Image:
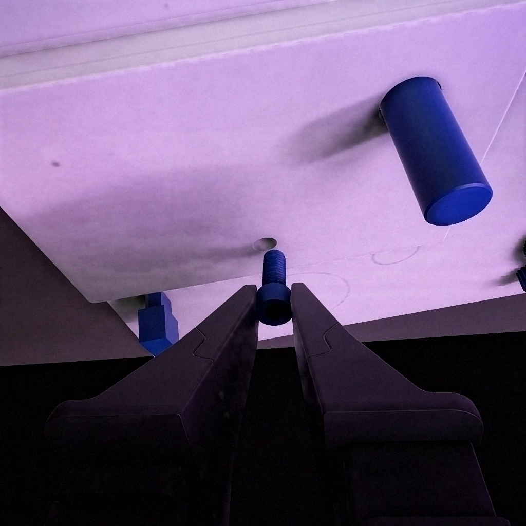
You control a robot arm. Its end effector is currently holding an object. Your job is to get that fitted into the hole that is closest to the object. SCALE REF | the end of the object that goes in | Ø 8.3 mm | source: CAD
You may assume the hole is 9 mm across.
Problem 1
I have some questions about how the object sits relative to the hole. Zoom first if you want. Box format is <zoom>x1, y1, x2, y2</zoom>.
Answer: <zoom>220, 220, 340, 340</zoom>
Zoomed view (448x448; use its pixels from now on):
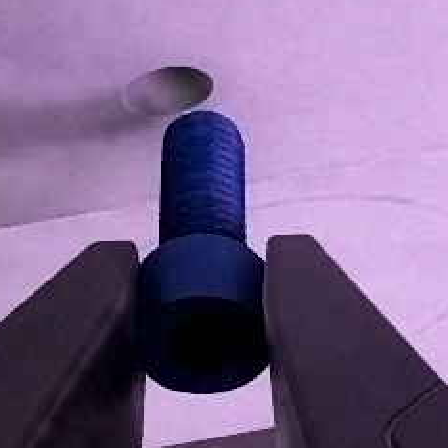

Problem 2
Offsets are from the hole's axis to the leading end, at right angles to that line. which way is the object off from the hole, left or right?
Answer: right

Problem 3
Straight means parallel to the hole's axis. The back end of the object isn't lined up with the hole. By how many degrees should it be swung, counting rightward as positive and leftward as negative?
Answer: +7°

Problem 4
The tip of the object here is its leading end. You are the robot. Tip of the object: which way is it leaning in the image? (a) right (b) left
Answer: a

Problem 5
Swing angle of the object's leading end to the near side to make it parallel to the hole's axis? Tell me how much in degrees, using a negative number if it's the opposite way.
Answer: +21

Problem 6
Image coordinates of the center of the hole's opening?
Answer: (167, 92)

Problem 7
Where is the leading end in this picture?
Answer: (203, 142)

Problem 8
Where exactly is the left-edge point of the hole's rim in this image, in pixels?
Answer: (123, 101)

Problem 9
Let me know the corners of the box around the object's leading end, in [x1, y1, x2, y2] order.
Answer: [162, 110, 244, 173]

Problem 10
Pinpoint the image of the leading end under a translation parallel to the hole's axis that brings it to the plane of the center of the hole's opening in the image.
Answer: (192, 88)
